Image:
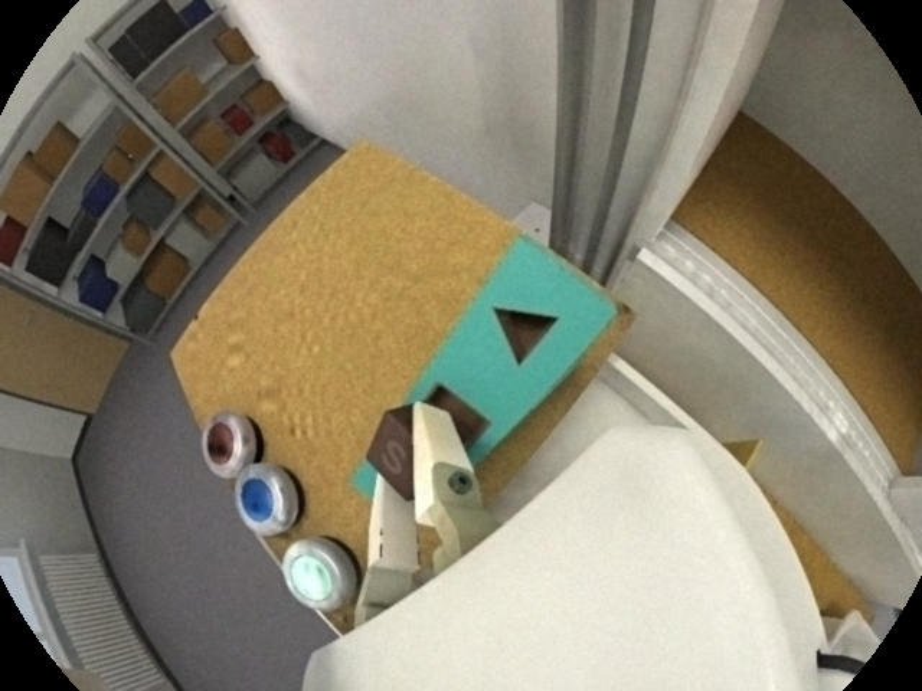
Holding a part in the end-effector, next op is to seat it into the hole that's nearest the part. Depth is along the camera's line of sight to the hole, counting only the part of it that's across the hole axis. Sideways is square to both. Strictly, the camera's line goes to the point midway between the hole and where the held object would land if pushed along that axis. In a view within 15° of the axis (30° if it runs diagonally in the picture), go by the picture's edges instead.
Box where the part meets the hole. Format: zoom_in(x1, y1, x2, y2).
zoom_in(340, 330, 530, 520)
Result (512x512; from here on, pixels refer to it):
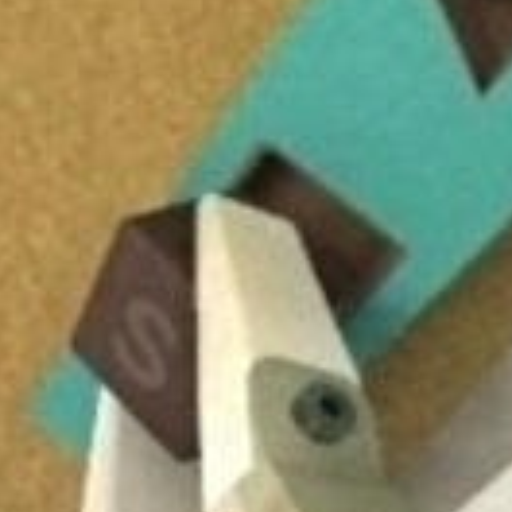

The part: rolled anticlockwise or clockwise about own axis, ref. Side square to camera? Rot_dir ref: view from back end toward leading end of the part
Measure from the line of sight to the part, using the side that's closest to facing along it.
anticlockwise

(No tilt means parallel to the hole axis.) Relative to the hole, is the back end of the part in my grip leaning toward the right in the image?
No

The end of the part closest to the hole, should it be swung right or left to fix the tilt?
It should be swung left.

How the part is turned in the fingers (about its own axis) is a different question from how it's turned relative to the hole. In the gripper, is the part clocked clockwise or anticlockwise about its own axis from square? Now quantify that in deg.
7.4 deg anticlockwise

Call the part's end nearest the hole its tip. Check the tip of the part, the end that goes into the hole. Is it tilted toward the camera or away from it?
Away from it

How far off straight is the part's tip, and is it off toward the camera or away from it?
5.6°, away from the camera

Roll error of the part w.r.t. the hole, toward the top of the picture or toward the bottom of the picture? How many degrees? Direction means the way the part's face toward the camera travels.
10.0 deg up

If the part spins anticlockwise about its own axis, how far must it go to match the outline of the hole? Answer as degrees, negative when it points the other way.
-10.0

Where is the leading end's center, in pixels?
(262, 297)

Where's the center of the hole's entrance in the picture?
(290, 252)

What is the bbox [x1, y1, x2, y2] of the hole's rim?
[188, 145, 403, 346]

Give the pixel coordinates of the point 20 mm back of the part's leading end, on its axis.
(194, 327)

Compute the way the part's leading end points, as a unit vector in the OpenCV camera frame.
[0.54, -0.05, 0.84]

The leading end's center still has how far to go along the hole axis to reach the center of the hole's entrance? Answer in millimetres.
16 mm

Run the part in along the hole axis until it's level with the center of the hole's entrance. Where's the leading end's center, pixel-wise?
(293, 253)

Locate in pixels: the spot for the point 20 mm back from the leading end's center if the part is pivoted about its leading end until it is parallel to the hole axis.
(218, 359)

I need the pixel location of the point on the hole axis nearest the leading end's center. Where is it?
(259, 295)

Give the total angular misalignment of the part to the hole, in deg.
20.0
